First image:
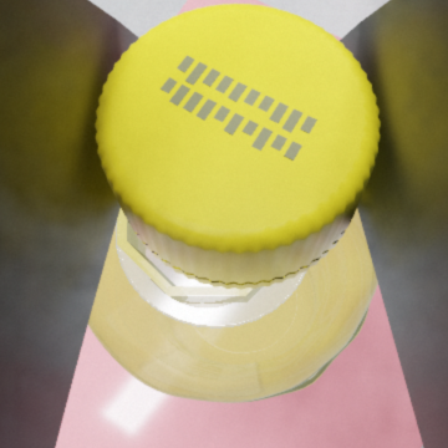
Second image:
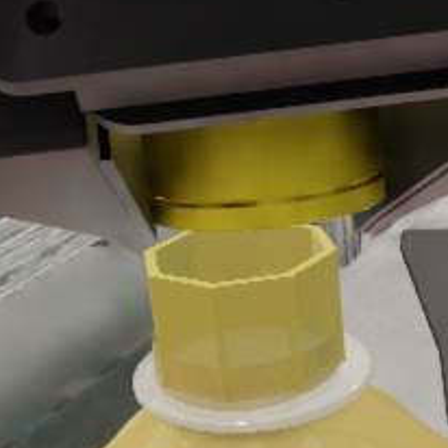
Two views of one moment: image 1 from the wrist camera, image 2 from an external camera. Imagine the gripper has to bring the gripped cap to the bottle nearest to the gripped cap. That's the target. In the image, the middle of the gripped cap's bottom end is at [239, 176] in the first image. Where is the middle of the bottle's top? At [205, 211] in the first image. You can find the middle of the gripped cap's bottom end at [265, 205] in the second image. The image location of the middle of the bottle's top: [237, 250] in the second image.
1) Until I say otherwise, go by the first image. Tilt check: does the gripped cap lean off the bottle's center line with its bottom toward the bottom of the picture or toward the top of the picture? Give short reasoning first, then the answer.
Bottom at [239, 176]
10 mm back along its center line: [238, 146]
If it were straight, that would be at [237, 154]
The difference has a component of 8.3 px toward the top of the picture
At about 7.75 px/mm, that's 8.3 / 7.75 = 1.1 mm
Its top leans asin(1.1 / 10) = 6° that way, so its bottom points toward the bottom of the picture
So: Down
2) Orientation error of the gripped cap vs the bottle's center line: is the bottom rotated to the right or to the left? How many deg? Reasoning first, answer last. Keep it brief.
Bottom at [239, 176]
10 mm back along its center line: [238, 146]
If it were straight, that would be at [237, 154]
The difference has a component of 0.8 px to the right
At about 8.42 px/mm, that's 0.8 / 8.42 = 0.1 mm
Its top leans asin(0.1 / 10) = 1° that way, so its bottom points to the left
So: 1° left
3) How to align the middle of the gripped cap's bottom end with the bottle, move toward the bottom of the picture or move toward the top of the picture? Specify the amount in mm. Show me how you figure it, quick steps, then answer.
Bottom at [239, 176], bottle at [205, 211]
Gap along the axis ≈ 4.5 mm
Pushed straight on, it lands at [240, 184]
Its miss has a component of 27.8 px toward the top of the picture
Scale that way ≈ 6.7 px/mm
Offset = 27.8 / 6.7 = 4.1 mm
So: 4.1 mm down
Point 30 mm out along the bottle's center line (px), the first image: [180, 144]
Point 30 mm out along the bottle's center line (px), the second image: [212, 25]
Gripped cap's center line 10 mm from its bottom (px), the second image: [258, 132]
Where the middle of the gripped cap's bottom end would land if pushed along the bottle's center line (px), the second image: [269, 236]
